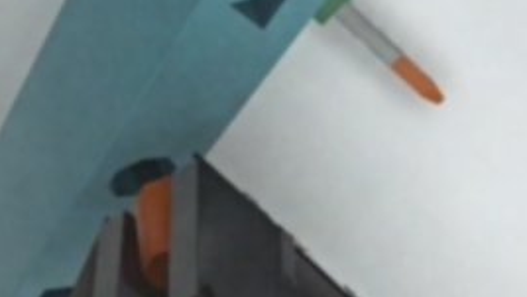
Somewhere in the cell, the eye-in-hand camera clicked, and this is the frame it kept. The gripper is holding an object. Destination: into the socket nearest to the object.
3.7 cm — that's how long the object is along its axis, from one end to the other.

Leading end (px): [167, 198]
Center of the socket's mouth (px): [142, 177]
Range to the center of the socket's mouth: 21.3 cm
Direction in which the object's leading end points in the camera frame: [-0.14, -0.71, 0.69]
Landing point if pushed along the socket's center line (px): [149, 151]

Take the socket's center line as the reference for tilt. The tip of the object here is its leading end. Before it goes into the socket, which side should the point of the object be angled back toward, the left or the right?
It should be angled back toward the left.

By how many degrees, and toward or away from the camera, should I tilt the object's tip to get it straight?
19 degrees, toward the camera.

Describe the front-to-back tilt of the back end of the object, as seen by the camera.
Leaning toward the camera

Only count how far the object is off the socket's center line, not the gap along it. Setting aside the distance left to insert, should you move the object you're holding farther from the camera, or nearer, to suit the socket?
Farther

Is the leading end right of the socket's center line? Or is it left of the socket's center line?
Right
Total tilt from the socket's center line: 21°
